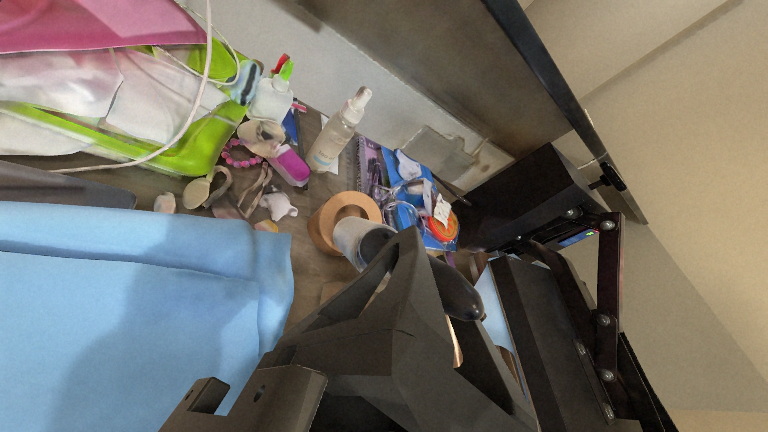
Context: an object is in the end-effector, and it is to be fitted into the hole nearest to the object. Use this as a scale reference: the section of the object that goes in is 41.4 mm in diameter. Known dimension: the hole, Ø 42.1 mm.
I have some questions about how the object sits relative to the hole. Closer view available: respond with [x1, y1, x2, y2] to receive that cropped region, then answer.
[290, 180, 390, 280]
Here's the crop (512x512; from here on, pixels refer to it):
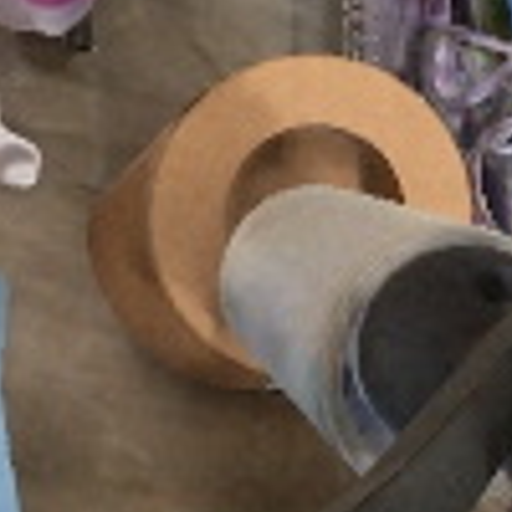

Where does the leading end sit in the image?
(313, 278)

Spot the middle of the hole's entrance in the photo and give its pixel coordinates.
(317, 217)

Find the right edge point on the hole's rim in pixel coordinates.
(407, 216)

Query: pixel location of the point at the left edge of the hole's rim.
(222, 218)

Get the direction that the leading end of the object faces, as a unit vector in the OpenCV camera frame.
[-0.35, -0.09, 0.93]

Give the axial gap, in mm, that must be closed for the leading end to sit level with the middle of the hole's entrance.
Hard to tell from nearly end-on: probably 0 to 21 mm. A look from the side would help.

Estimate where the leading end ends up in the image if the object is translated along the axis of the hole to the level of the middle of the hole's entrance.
(304, 273)

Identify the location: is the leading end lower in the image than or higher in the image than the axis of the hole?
lower

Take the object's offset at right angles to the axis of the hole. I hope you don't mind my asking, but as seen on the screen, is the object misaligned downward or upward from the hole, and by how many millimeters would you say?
Downward, 12.7 mm

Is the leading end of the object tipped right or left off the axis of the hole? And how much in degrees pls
3° left

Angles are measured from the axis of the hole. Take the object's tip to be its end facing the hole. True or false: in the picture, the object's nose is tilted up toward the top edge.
True

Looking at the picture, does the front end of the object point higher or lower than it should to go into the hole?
higher

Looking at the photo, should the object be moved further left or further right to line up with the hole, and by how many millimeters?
Further right, 2.9 mm

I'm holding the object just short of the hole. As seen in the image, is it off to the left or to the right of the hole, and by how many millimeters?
To the left, 2.9 mm
